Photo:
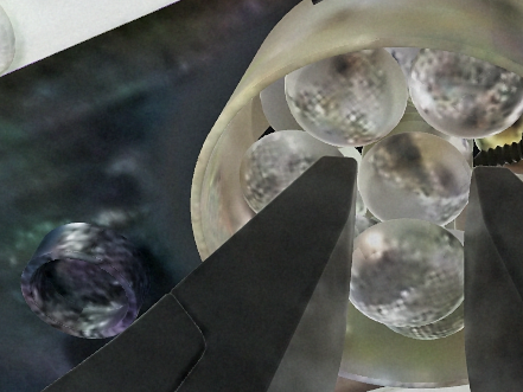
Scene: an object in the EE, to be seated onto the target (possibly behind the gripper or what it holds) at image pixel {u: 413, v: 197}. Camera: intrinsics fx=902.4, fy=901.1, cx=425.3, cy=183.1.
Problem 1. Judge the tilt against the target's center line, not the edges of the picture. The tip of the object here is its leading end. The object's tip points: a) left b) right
a
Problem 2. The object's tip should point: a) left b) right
b
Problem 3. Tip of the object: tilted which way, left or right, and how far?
3.2° to the left
